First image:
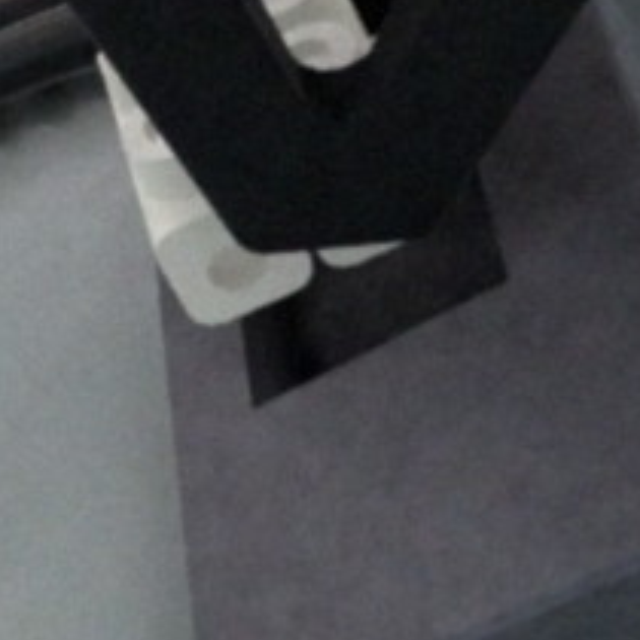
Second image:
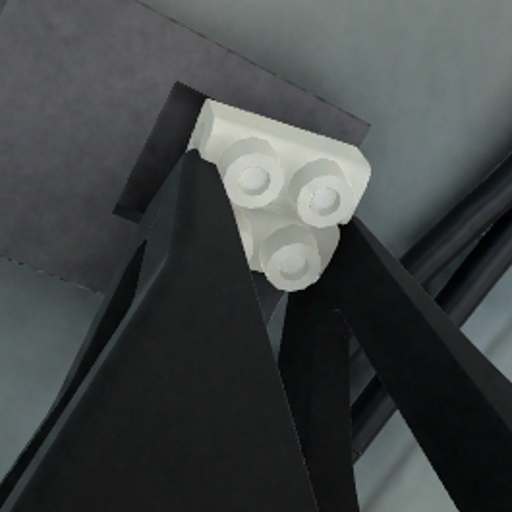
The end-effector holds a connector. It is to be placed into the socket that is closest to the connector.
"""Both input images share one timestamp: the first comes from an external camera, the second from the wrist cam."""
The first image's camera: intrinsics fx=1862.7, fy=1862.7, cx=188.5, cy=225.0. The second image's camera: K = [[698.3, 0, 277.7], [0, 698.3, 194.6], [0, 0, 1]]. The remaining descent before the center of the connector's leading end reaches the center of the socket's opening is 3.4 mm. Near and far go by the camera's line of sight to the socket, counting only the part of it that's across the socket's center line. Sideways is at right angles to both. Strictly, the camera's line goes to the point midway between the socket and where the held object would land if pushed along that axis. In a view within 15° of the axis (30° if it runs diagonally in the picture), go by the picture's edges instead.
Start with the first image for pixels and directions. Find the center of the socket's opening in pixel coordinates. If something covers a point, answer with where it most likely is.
(351, 227)

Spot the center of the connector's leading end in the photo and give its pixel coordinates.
(288, 182)

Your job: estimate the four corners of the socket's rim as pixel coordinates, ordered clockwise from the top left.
(219, 182), (444, 55), (508, 280), (252, 410)

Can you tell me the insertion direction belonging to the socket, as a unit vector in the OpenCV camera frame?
[0.57, 0.54, 0.62]

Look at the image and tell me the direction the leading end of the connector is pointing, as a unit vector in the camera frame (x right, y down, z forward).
[0.38, 0.67, 0.64]

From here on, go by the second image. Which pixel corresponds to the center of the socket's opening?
(217, 181)

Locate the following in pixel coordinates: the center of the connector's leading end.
(256, 179)

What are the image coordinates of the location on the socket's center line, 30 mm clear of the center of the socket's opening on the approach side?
(263, 237)

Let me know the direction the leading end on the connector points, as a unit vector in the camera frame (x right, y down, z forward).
[-0.19, -0.45, 0.87]

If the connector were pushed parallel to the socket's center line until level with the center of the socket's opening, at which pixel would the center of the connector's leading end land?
(252, 175)

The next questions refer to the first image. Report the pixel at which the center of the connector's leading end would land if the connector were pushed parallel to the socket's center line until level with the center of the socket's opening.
(310, 205)

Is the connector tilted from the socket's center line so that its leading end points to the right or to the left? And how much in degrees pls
13.2° left

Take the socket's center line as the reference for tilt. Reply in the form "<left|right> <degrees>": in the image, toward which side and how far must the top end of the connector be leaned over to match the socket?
left 13.2

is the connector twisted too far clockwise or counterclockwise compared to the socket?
counterclockwise

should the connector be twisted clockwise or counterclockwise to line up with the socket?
clockwise

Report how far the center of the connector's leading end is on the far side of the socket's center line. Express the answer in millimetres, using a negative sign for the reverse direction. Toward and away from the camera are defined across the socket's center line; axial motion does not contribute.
5.4

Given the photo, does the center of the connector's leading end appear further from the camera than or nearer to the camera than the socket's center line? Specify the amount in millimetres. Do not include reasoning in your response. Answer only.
5.4 mm further
